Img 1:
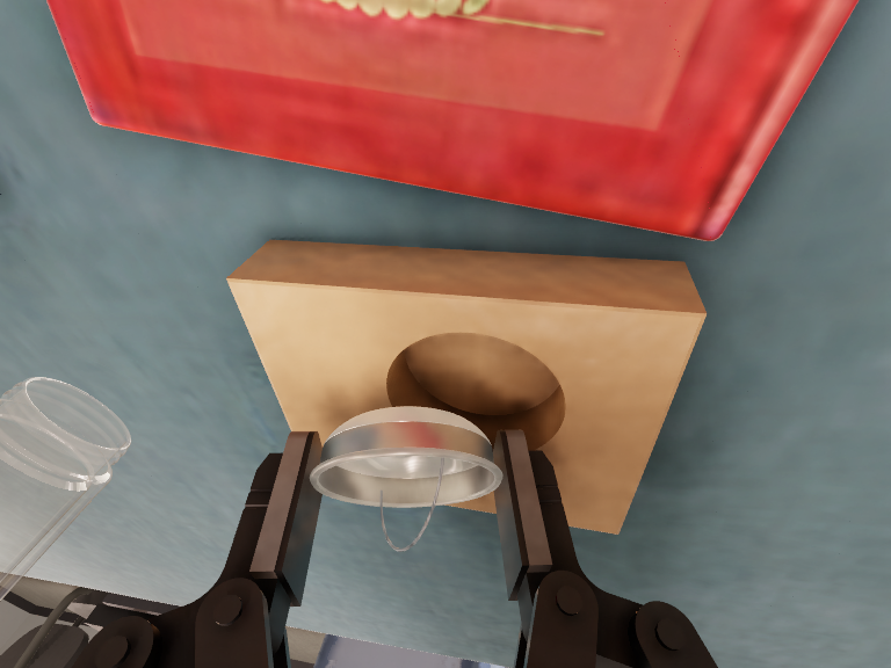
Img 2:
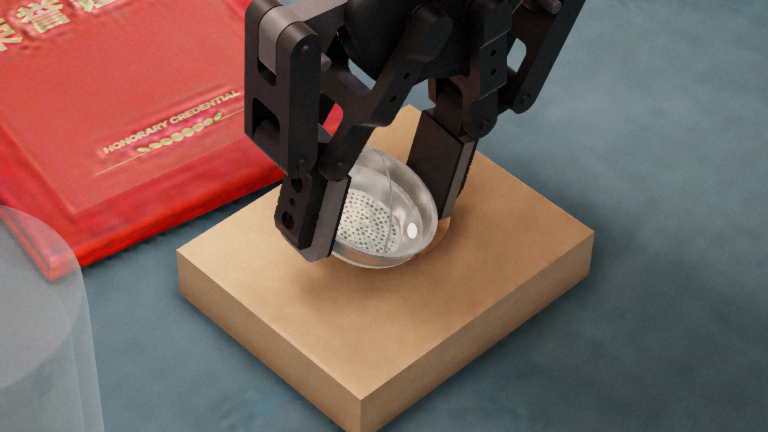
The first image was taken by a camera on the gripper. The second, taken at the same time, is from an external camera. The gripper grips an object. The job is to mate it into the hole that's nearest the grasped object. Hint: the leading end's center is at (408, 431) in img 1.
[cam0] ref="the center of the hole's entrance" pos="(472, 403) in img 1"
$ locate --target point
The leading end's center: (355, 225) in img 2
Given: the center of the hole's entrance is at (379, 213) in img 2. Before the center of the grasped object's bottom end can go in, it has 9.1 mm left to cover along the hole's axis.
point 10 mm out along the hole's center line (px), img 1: (466, 430)
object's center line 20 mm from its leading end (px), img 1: (407, 503)
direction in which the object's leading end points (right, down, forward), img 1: [-0.03, -0.83, 0.56]
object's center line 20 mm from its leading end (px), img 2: (376, 190)
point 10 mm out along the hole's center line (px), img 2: (380, 193)
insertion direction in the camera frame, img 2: [-0.02, 0.72, 0.70]
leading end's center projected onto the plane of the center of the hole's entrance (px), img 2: (355, 243)
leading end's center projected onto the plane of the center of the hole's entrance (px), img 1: (417, 408)
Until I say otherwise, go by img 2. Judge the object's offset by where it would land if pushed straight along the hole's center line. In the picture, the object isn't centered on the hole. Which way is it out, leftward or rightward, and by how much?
Leftward, 9 mm
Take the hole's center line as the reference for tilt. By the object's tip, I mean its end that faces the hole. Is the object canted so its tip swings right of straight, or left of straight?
Left
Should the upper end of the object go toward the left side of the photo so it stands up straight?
Yes
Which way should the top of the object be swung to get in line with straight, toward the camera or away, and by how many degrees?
Away from the camera, 4°
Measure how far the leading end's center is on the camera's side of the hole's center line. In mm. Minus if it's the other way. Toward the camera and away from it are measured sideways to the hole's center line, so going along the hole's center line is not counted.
16
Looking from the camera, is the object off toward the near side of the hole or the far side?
Near side
